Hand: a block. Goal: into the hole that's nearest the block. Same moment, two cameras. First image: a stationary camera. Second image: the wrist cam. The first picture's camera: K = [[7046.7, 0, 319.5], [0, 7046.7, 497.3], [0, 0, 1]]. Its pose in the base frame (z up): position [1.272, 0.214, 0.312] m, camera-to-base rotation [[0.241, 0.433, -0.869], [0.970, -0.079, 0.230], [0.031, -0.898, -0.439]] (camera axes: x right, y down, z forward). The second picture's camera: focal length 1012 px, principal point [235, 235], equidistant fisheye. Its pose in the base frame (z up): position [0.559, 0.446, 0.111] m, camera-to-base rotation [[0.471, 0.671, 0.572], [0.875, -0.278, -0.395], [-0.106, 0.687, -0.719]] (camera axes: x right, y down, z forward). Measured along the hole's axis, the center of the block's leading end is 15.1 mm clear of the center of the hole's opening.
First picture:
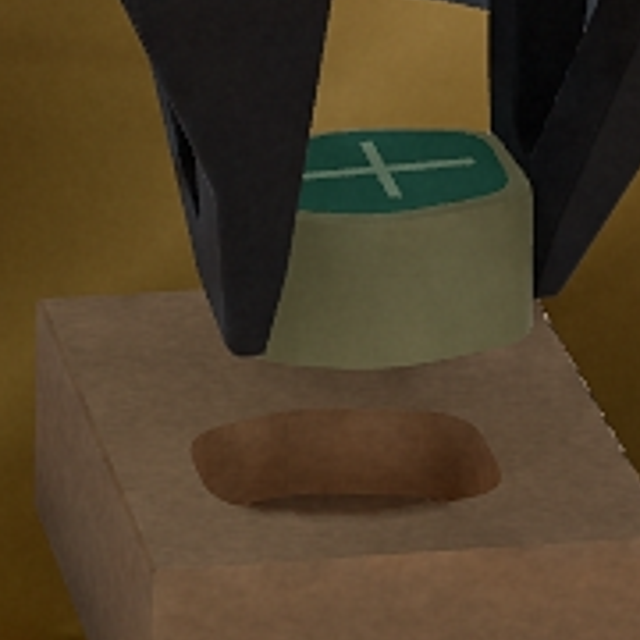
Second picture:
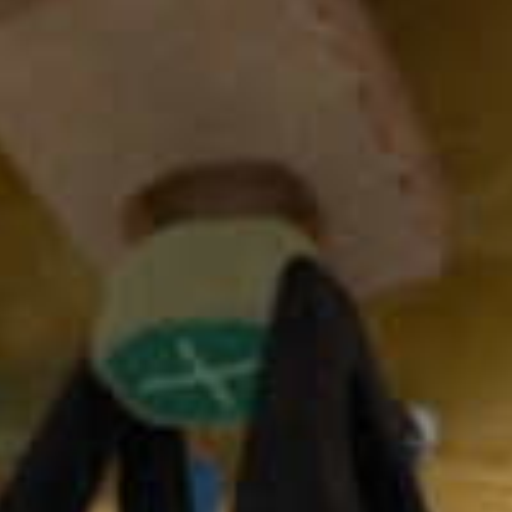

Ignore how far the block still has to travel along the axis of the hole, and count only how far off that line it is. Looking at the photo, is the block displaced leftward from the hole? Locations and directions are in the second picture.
No

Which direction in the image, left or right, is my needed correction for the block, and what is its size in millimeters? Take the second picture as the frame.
Left, 2 mm
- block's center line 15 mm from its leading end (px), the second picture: [205, 368]
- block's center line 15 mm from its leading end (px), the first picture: [376, 181]
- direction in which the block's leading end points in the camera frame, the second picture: [0.14, -0.69, 0.71]

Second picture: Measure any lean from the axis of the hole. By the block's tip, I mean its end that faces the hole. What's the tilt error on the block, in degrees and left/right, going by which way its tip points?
2° right

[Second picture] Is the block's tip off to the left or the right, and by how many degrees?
The right, 2°
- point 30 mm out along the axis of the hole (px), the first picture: [354, 191]
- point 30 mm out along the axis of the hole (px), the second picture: [194, 380]
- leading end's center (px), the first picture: [377, 316]
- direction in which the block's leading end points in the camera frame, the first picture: [0.01, 0.90, 0.44]
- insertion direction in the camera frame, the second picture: [0.11, -0.69, 0.72]
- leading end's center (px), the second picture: [222, 285]
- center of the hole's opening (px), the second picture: [220, 227]
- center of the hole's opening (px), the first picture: [344, 460]
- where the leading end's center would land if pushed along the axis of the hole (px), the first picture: [372, 450]
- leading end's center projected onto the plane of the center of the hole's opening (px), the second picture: [234, 212]

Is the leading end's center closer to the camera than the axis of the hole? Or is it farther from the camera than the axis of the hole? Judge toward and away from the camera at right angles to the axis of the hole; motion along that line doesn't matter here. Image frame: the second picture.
closer

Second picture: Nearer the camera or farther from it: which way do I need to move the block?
Farther from it.
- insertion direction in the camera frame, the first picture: [-0.03, 0.90, 0.44]

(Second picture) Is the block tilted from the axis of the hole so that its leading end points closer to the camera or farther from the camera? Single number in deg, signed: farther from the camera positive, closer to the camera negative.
-1

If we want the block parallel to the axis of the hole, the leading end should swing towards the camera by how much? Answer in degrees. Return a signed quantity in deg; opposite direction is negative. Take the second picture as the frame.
-1

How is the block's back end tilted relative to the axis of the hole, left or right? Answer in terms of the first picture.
left

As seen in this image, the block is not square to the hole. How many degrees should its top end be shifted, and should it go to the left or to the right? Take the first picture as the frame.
2 degrees, to the right
